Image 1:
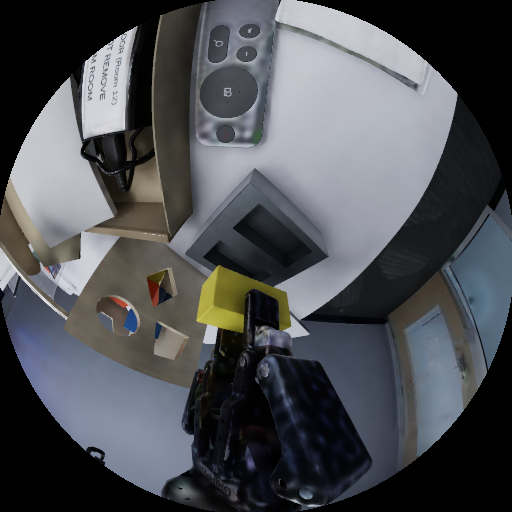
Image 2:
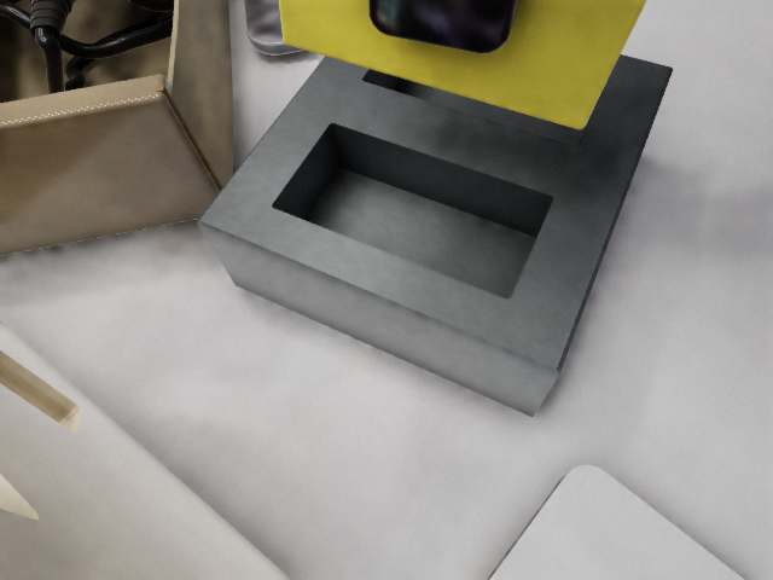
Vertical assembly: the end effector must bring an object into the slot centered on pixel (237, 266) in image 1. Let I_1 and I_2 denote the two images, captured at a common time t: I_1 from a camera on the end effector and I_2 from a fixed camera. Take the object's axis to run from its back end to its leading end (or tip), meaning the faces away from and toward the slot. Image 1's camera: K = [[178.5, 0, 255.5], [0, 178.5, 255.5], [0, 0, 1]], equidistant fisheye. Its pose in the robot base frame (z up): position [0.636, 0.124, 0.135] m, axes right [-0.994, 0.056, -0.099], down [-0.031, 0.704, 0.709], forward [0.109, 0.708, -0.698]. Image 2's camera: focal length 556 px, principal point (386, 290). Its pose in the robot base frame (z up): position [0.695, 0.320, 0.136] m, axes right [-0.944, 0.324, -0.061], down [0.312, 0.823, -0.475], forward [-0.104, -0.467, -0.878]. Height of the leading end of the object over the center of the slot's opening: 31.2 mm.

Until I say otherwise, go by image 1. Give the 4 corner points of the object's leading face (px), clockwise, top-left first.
(218, 264), (287, 291), (265, 306), (202, 285)
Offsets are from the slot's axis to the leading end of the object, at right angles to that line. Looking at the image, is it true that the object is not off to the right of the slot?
No
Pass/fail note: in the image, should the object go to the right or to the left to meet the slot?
To the left
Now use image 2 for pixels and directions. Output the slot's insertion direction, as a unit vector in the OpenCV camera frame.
[0.06, 0.47, 0.88]
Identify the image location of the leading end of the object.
(448, 42)
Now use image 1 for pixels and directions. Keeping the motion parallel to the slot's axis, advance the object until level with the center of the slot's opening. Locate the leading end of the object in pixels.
(250, 258)
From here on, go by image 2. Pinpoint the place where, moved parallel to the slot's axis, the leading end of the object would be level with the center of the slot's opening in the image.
(443, 152)
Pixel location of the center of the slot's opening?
(410, 201)
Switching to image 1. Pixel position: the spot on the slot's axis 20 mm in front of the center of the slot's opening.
(233, 284)
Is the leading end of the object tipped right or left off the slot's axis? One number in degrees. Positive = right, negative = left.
-7.1
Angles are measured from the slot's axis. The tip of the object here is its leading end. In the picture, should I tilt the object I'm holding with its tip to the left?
No
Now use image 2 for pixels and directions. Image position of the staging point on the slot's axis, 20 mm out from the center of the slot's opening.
(408, 141)
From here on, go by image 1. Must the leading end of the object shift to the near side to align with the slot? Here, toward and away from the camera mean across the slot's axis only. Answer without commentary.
No
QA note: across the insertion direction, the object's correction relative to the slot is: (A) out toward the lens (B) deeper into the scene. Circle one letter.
B
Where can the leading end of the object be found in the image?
(245, 289)
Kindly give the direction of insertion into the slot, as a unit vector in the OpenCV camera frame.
[0.10, -0.71, 0.70]
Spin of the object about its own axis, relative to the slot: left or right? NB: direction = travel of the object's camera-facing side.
Left
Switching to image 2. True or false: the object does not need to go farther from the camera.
True
